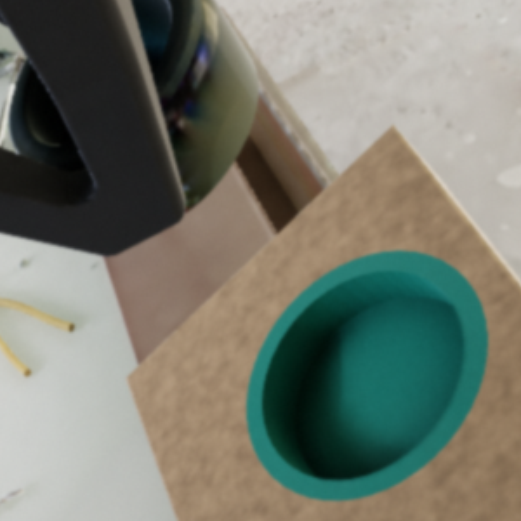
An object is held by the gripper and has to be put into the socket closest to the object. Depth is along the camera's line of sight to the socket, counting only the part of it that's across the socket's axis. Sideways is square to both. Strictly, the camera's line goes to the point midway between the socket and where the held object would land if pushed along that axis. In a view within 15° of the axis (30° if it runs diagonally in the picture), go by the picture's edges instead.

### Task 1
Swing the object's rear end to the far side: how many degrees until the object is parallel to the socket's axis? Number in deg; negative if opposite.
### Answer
6
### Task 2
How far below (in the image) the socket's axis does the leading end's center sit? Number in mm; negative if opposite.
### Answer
-10.9
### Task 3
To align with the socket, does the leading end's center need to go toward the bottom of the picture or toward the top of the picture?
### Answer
Down
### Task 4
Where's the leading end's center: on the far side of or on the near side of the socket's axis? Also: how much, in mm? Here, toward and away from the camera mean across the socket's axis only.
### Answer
Far side, 29.6 mm
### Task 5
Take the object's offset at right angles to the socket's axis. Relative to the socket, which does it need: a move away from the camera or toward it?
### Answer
toward
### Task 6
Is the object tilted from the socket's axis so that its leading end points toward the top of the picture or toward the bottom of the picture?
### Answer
Down
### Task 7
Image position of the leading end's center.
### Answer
(158,141)
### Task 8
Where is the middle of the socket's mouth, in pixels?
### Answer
(353,375)
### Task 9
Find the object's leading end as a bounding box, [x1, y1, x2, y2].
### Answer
[70, 39, 261, 243]
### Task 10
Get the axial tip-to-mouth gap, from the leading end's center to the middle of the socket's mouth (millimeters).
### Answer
38.6 mm
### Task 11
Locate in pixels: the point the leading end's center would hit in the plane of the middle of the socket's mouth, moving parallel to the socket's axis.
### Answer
(294,250)
